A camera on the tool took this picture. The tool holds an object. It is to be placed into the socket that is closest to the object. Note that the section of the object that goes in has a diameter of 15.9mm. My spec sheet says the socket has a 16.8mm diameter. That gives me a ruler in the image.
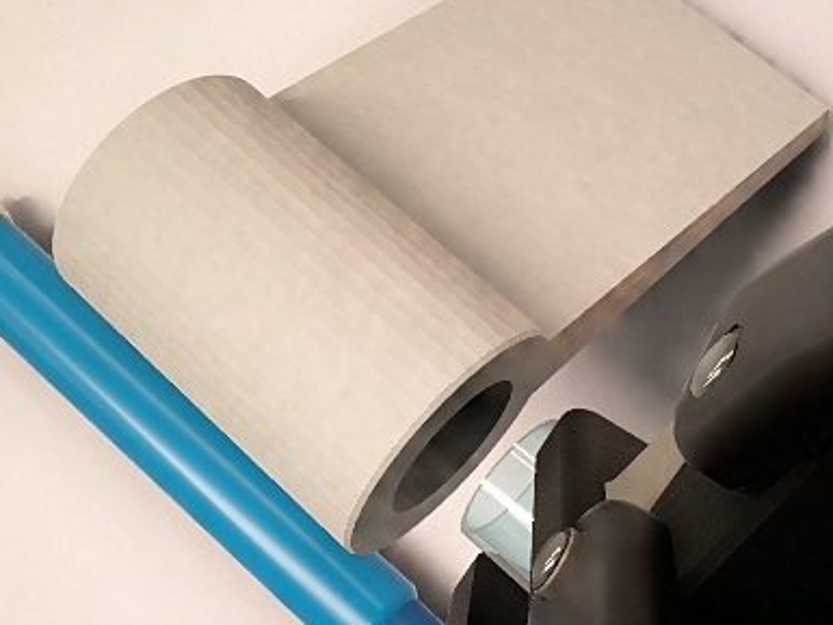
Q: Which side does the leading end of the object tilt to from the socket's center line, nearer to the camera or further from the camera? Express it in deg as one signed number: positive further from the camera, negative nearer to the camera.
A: 5

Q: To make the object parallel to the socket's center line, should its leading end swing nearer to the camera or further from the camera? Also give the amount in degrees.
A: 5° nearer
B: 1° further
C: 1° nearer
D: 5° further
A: A

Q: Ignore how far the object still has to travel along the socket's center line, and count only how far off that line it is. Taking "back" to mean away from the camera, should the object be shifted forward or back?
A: forward

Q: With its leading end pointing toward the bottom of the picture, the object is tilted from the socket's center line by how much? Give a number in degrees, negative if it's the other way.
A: 1

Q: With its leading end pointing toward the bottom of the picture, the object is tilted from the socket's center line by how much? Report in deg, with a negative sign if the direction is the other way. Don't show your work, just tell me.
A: 1
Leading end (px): x=512, y=477
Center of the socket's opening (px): x=453, y=446
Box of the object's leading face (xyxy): [460, 418, 561, 535]
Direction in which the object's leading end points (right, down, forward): [-0.73, -0.59, 0.34]
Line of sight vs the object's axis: 74°
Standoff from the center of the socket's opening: 4.2 mm
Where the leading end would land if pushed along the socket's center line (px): x=482, y=451
